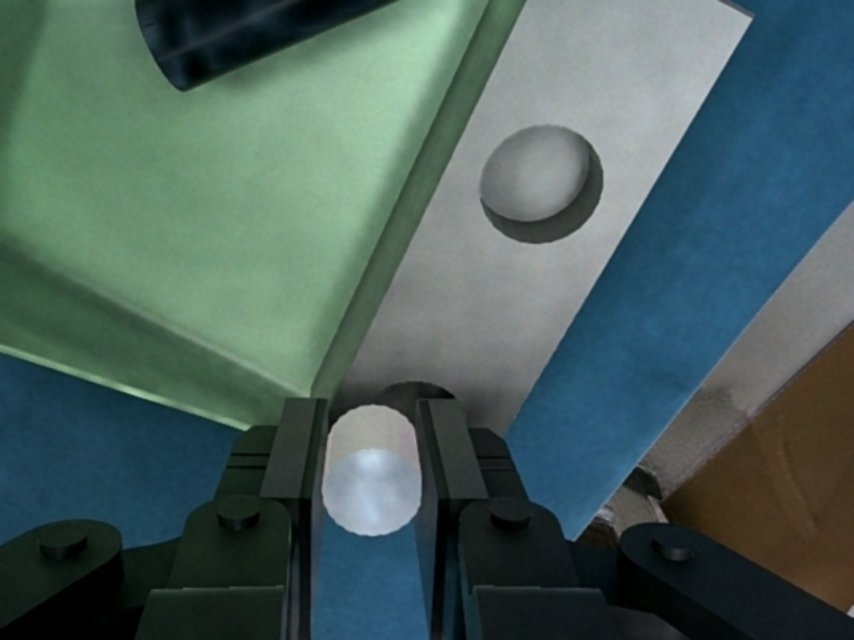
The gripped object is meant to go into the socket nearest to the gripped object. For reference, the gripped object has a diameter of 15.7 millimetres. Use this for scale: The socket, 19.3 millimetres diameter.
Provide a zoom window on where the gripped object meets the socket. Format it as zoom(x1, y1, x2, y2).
zoom(250, 280, 570, 600)
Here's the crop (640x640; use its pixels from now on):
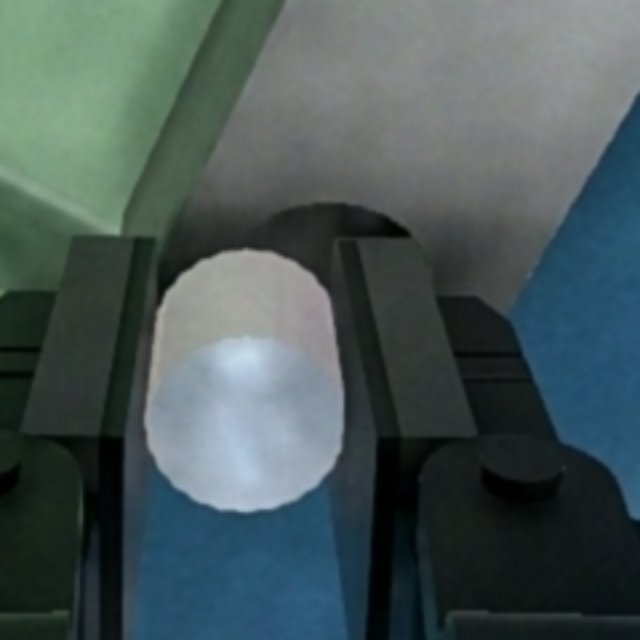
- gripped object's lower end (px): (246, 332)
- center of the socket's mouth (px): (325, 294)
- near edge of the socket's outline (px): (322, 202)
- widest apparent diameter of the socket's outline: 218 px
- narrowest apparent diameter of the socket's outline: 178 px
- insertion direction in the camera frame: [-0.06, -0.47, 0.88]
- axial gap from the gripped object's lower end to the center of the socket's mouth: 5.6 mm
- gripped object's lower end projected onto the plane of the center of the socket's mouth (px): (246, 294)

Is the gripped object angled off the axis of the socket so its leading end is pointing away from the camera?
yes

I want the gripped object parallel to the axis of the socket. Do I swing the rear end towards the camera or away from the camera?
away

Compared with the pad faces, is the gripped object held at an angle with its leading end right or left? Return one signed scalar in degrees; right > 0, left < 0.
1
